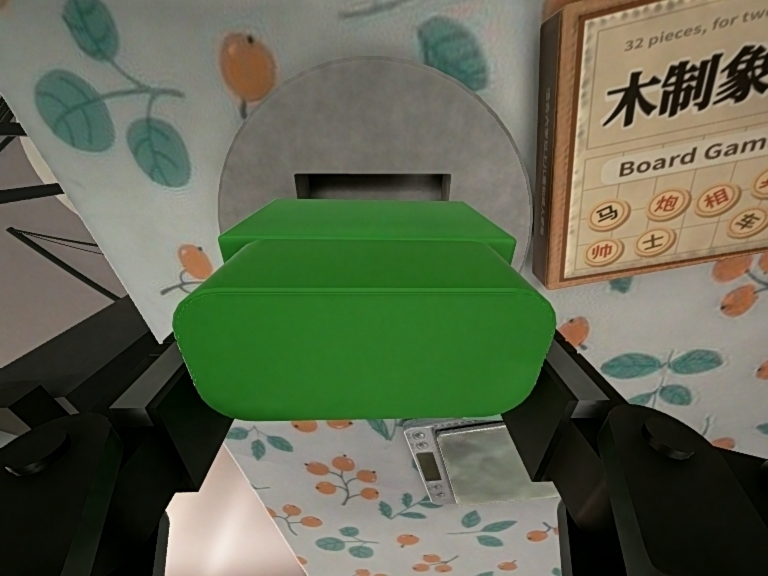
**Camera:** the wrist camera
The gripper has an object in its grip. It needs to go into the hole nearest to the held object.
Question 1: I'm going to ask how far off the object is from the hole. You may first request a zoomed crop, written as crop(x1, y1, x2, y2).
crop(170, 110, 550, 490)
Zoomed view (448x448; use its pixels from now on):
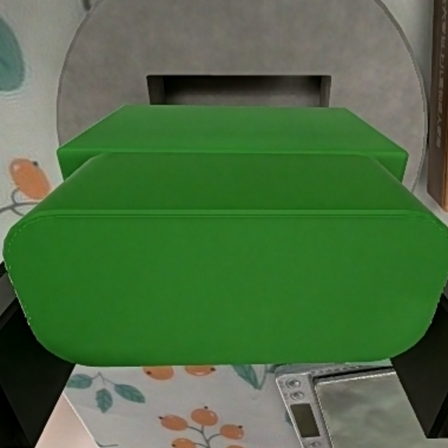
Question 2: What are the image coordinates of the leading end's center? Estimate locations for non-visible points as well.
(236, 207)
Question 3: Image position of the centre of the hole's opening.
(240, 164)
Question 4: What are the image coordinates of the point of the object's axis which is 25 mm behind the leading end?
(236, 253)
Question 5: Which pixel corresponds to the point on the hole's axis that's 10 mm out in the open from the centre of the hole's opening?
(238, 173)
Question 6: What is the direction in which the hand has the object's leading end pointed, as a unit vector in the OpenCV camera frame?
[-0.04, -0.47, 0.88]
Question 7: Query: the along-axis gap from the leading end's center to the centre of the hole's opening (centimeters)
3.0
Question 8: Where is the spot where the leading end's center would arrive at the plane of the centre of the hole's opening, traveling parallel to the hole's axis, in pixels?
(242, 173)
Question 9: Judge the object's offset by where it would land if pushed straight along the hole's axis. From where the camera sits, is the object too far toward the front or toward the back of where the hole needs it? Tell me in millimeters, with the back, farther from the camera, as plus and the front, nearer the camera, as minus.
+4 mm
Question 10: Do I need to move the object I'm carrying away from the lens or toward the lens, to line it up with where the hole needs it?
I need to move it toward the lens.
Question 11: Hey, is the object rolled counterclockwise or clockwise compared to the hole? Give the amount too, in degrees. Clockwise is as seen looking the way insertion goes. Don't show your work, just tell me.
1 degree clockwise
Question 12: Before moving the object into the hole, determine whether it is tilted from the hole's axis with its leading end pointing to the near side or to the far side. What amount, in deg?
0 degrees
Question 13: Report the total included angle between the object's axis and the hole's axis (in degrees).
4
